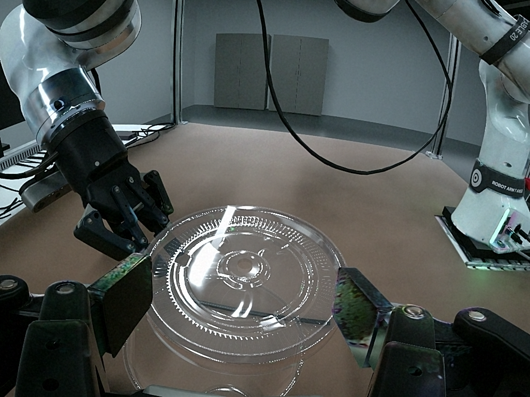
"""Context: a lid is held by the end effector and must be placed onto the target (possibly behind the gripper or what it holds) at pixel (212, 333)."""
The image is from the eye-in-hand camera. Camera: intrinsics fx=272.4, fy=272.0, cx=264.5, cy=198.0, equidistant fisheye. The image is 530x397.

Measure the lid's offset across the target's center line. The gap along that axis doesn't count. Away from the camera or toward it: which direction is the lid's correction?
Toward the camera.

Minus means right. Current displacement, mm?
-17.5 mm

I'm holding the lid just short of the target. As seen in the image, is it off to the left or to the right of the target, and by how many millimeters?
To the right, 17.5 mm

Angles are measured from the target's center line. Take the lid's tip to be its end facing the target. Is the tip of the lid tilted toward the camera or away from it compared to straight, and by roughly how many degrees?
Away from the camera, 4°

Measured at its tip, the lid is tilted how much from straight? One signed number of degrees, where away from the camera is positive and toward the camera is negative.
+4°

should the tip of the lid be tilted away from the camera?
no
